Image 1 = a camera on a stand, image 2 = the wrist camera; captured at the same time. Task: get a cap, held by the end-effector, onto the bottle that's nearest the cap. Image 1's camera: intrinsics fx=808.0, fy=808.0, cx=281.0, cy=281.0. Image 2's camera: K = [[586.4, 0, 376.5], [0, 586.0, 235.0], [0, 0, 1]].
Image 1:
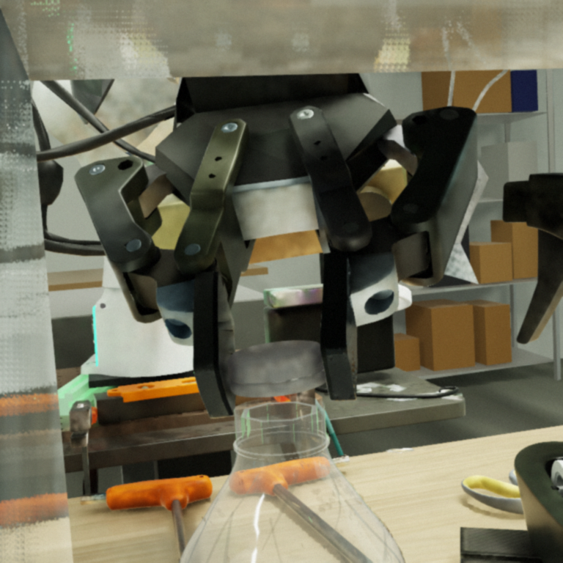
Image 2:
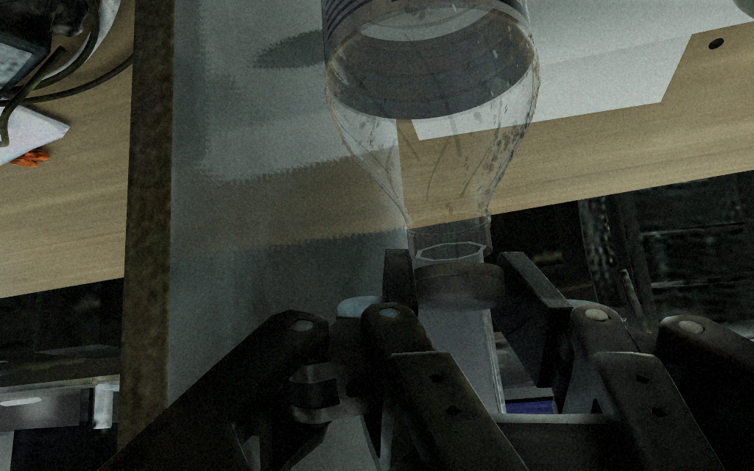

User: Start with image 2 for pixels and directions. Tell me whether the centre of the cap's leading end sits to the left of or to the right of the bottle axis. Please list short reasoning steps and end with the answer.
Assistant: Leading end at [455, 272], bottle at [450, 251]
Gap along the axis ≈ 6.7 mm
Pushed straight on, it lands at [452, 249]
Its miss has a component of 2.9 px right
Scale that way ≈ 3.5 px/mm
Offset = 2.9 / 3.5 = 0.8 mm
Final answer: right
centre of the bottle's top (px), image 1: [279, 411]
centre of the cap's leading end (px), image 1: [279, 384]
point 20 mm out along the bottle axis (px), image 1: [274, 336]
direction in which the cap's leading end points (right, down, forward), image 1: [0.13, 0.99, 0.10]
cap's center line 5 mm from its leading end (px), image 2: [456, 289]
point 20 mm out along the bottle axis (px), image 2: [458, 320]
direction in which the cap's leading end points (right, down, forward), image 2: [-0.02, -0.96, 0.27]
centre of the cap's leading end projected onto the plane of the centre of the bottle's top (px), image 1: [281, 408]
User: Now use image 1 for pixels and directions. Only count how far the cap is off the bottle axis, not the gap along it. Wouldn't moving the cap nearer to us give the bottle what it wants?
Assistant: Yes
